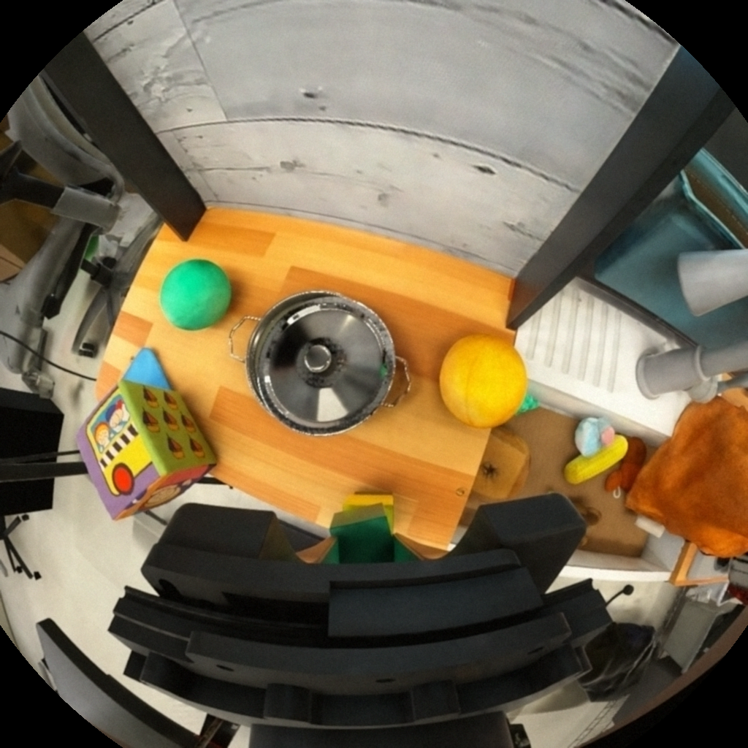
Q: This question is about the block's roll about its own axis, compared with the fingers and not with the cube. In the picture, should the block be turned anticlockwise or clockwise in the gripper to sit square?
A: clockwise
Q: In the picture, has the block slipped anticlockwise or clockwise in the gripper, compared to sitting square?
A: anticlockwise
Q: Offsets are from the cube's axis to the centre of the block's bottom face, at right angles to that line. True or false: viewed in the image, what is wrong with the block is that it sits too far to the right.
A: False
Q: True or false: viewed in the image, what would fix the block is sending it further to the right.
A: True
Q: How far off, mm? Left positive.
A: 2 mm
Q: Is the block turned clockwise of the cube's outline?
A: No.
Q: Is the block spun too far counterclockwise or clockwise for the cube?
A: Counterclockwise
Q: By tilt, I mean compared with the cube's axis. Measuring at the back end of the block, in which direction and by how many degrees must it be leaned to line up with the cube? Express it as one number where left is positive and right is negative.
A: +5°
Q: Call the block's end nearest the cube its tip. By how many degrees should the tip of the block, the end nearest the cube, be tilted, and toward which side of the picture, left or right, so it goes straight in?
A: 5° to the right
